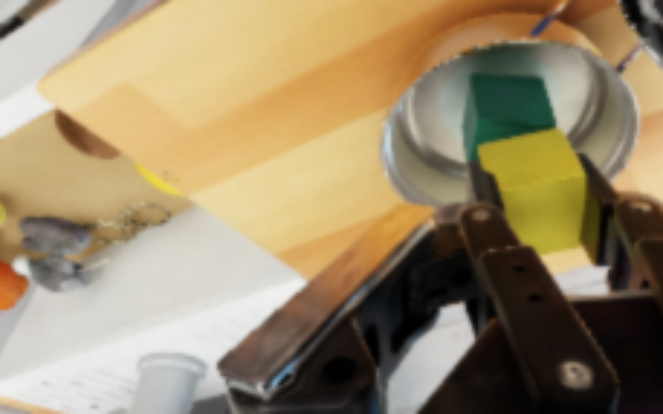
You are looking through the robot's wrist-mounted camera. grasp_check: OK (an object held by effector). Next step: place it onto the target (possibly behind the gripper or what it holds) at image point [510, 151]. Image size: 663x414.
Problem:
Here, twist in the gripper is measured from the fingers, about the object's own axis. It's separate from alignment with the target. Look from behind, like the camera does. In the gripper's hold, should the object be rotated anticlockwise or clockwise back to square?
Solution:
It should be rotated clockwise by 10.5 degrees.
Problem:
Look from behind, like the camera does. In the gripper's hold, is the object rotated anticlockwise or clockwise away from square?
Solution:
It's rotated anticlockwise by 10.5 degrees.
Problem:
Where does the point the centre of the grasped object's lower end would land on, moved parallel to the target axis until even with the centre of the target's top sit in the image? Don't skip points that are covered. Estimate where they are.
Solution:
(518, 143)
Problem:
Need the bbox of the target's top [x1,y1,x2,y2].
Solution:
[466, 120, 558, 179]
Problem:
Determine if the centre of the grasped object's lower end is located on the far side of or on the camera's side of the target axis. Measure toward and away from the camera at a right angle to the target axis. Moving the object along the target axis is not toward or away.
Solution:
camera's side
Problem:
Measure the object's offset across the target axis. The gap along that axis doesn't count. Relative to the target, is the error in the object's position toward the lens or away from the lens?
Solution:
Toward the lens
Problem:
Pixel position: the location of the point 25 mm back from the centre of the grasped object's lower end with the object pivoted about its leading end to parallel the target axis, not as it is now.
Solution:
(536, 226)
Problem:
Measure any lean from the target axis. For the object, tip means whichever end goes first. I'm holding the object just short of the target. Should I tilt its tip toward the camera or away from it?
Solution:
Toward the camera.
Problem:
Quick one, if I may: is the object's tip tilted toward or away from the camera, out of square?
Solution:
Away
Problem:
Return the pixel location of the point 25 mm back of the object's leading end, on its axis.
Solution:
(538, 212)
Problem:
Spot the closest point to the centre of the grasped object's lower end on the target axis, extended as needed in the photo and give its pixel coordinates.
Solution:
(515, 177)
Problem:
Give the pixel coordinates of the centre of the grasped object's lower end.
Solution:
(523, 170)
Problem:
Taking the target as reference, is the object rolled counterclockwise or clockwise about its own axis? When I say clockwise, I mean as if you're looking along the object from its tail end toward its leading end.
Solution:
counterclockwise
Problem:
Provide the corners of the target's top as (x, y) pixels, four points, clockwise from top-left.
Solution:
(477, 120), (558, 124), (538, 179), (466, 176)
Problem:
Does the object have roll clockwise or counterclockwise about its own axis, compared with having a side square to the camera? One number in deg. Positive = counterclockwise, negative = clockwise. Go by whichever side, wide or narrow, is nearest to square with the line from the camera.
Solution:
-8.7
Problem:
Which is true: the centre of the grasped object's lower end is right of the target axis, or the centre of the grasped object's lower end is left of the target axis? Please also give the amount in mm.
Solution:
right, 3.5 mm
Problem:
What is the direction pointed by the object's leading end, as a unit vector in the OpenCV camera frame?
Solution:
[-0.07, -0.56, 0.83]
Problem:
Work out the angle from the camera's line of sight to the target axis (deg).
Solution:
45.6 degrees
